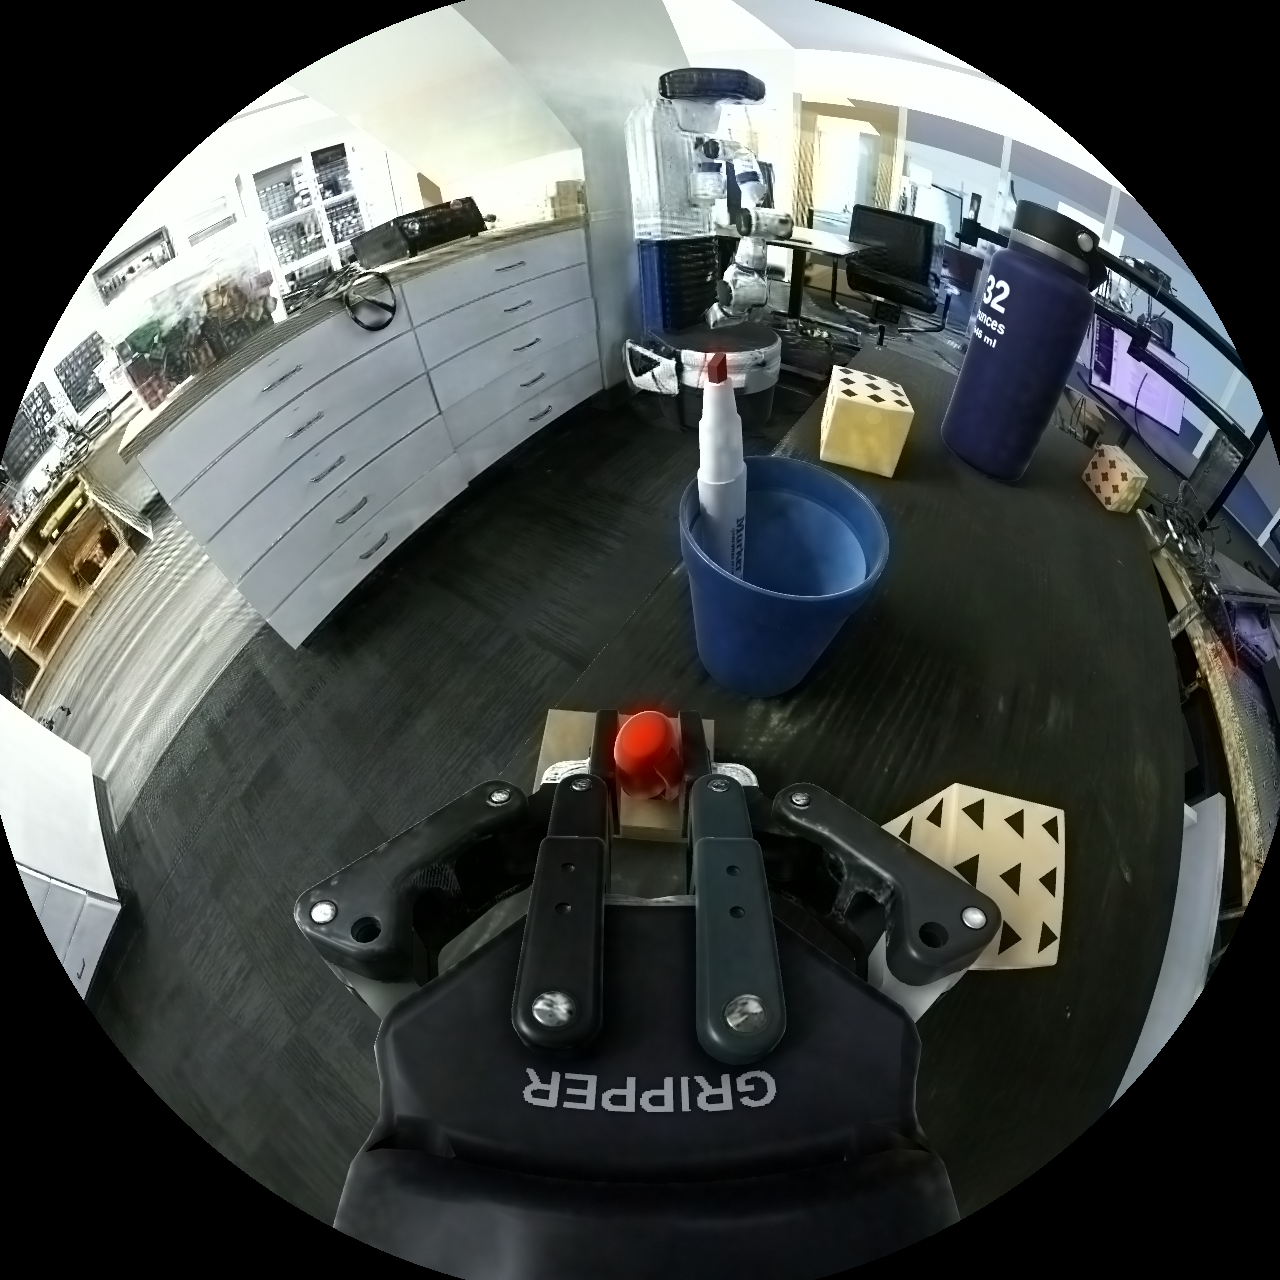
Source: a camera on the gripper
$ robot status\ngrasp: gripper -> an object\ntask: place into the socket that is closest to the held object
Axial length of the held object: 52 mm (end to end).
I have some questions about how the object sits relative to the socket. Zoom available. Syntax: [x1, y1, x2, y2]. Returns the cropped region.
[600, 640, 810, 850]
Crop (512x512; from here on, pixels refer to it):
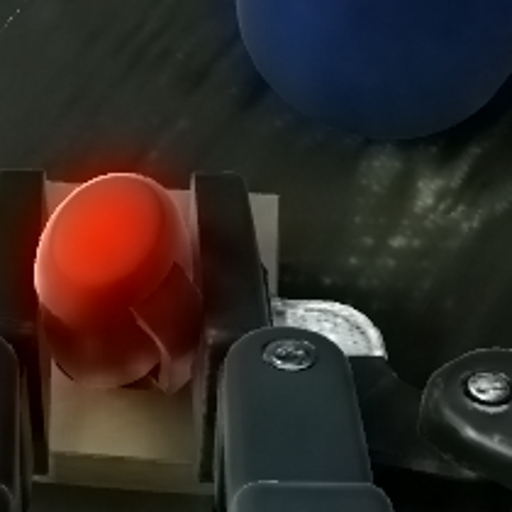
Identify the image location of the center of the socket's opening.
[128, 323]
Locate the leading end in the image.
[130, 331]
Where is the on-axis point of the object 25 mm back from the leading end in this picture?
[125, 293]
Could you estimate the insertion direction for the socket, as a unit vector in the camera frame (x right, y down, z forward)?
[0.06, 0.55, 0.83]
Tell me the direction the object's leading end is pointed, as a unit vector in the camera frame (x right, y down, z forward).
[0.05, 0.46, 0.89]
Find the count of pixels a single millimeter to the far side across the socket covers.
6.6
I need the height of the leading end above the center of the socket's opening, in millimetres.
2.6
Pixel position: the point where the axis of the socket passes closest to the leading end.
[127, 317]
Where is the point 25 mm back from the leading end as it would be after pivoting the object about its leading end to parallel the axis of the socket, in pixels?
[123, 273]
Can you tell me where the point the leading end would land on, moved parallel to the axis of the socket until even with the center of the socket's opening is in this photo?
[130, 336]
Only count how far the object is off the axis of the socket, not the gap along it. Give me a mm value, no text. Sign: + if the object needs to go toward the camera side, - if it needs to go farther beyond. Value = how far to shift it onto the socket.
-2.0
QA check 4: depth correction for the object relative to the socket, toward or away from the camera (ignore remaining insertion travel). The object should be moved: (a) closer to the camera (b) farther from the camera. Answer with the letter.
b
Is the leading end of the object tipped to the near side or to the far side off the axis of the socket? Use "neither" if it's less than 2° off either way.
far side
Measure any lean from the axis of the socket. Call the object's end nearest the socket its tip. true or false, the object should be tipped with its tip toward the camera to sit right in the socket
true
